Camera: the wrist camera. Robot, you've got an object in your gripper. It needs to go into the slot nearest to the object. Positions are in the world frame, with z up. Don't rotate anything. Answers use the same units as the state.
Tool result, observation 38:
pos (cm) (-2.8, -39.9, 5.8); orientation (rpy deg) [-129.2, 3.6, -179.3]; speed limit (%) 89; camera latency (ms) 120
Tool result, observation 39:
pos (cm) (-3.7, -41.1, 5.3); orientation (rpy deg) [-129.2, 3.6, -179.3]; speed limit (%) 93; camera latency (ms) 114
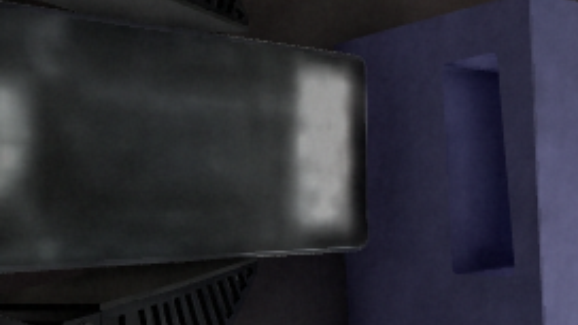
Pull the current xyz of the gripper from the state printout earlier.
(-3.7, -41.1, 5.3)
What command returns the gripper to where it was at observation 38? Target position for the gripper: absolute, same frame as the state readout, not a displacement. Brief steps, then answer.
Now at (-3.7, -41.1, 5.3)
Move by (0.9, 1.2, 0.5)
x: -3.7 + 0.9 = -2.8
y: -41.1 + 1.2 = -39.9
z: 5.3 + 0.5 = 5.8
Final answer: (-2.8, -39.9, 5.8)
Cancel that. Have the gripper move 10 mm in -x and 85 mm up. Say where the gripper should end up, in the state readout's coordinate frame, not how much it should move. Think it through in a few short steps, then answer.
Now at (-3.7, -41.1, 5.3)
Move by (-1.0, 0.0, 8.5)
x: -3.7 - 1.0 = -4.7
y: -41.1 + 0.0 = -41.1
z: 5.3 + 8.5 = 13.8
Final answer: (-4.7, -41.1, 13.8)
